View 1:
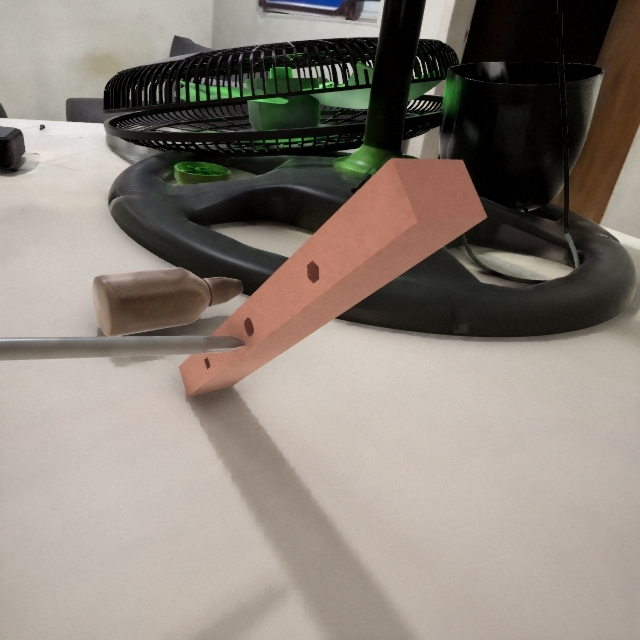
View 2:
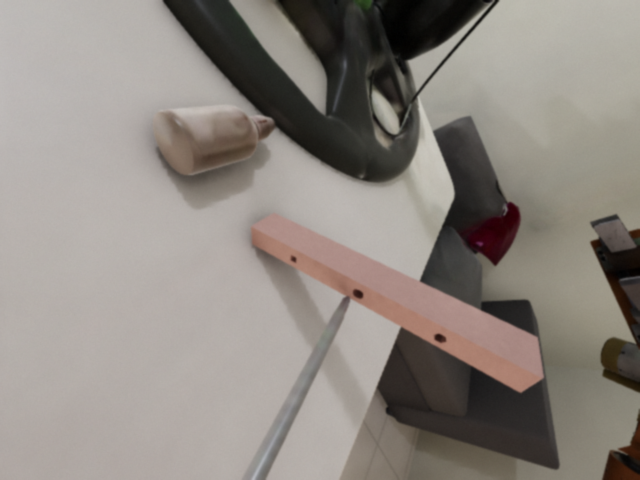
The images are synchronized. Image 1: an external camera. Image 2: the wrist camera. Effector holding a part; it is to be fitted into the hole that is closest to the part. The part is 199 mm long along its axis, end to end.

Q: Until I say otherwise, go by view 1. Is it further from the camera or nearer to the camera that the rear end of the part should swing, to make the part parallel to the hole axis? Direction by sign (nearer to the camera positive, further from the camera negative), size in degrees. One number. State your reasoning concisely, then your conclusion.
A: If it were straight, the part would be seen about 65° from end-on
It's seen about 60° from end-on
Its rear end leans 65 - 60 = 5° nearer to the camera, so its leading end points further from the camera
Answer: -5
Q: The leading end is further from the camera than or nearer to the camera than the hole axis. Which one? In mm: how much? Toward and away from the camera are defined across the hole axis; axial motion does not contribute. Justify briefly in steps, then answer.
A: View 1: leading end at [244, 343], hole at [249, 327]
View 2: leading end at [348, 296], hole at [358, 294]
Let g be the gap along the axis, d the offset away from view 1's camera, and s the offset downward in view 1
s ≈ 5.2 mm
In view 1 it looks 2.5 mm out along the axis: 0.9 g + 0.44 d - 0.01 s = 2.5
In view 2 it looks -3.4 mm across the axis (right is positive): -1.0 d - 0.06 s = -3.4
Solving: g = 1.3 mm, d = 3.1 mm
Answer: further, 3.1 mm
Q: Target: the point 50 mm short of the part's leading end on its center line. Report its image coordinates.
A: [82, 347]
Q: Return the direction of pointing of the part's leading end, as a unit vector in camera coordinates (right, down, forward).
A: [0.79, 0.01, 0.61]
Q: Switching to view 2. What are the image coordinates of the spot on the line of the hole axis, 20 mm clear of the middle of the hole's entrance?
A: [341, 319]
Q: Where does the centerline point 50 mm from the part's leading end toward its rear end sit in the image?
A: [309, 372]
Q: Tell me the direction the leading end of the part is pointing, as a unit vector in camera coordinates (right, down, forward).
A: [0.40, -0.39, 0.83]
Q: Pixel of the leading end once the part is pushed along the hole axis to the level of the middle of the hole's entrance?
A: [349, 295]
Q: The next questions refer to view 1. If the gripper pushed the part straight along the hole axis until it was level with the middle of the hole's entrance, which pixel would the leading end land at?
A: [248, 343]
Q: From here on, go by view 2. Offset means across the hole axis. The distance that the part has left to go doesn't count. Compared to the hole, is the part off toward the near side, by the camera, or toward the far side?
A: Toward the far side, 5.0 mm.
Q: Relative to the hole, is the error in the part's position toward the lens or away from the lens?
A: Away from the lens
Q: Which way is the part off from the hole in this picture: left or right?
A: left
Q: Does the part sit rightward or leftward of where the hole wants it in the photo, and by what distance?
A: Leftward, 3.3 mm
